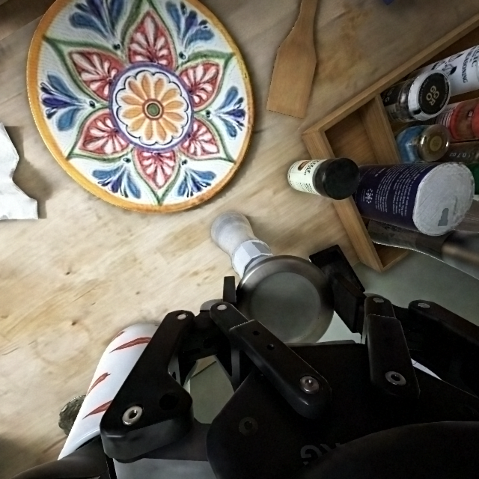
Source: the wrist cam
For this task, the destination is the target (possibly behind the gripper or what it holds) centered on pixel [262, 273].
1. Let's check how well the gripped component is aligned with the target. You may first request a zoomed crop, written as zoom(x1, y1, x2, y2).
zoom(190, 210, 330, 350)
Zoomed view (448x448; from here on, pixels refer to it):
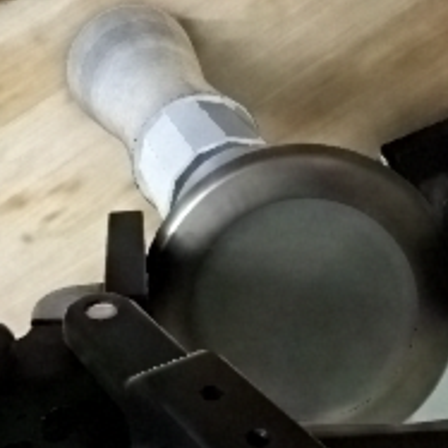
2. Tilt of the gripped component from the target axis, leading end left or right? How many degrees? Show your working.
Leading end at [257, 229]
50 mm back along its center line: [291, 289]
If it were straight, that would be at [334, 330]
The difference has a component of 41.7 px left
At about 4.39 px/mm, that's 41.7 / 4.39 = 9.5 mm
Its rear end leans asin(9.5 / 50) = 11° that way, so its leading end points right
Answer: right, 11°
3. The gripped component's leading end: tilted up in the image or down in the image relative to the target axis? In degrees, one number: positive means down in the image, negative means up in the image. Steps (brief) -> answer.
Leading end at [257, 229]
50 mm back along its center line: [291, 289]
If it were straight, that would be at [334, 330]
The difference has a component of 41.7 px up in the image
At about 4.12 px/mm, that's 41.7 / 4.12 = 10.1 mm
Its rear end leans asin(10.1 / 50) = 12° that way, so its leading end points down in the image
Answer: 12
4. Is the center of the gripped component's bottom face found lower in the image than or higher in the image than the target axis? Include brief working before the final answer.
Leading end at [257, 229], target at [232, 202]
Gap along the axis ≈ 24.5 mm
Pushed straight on, it lands at [230, 194]
Its miss has a component of 7.5 px up in the image
Scale that way ≈ 3.02 px/mm
Offset = 7.5 / 3.02 = 2.5 mm
Answer: higher
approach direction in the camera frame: [-0.22, -0.27, 0.94]
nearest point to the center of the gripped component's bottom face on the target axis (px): [259, 237]
